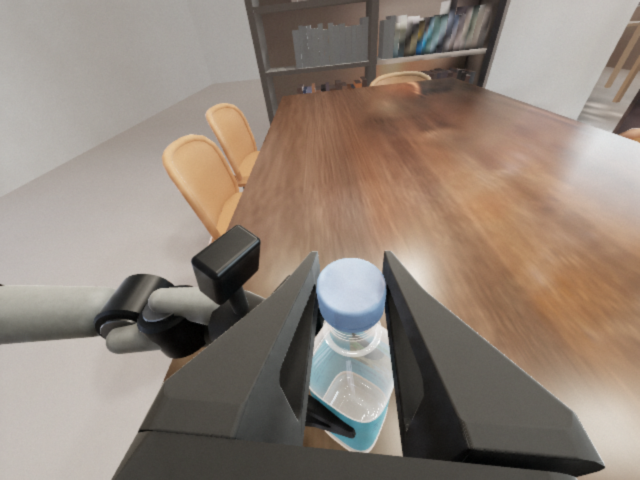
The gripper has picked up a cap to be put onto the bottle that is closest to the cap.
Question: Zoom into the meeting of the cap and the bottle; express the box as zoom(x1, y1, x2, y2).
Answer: zoom(290, 250, 400, 360)
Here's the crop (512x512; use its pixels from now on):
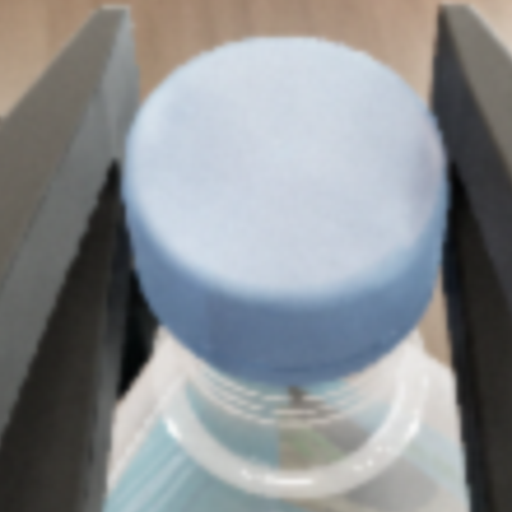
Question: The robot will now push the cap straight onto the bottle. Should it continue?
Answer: No. Swing the cap's rear end 5° away from the viewer, pivoting on its bottom. Shift the cap 2.3 mm away from the viewer. Then slide it straight on.
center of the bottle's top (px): [286, 282]
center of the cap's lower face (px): [284, 242]
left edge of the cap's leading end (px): [135, 241]
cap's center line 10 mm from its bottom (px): [283, 188]
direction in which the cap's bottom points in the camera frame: [0.10, 0.70, 0.71]
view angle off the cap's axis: 30°
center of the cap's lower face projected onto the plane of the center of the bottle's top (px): [285, 300]
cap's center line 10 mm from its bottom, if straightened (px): [283, 180]
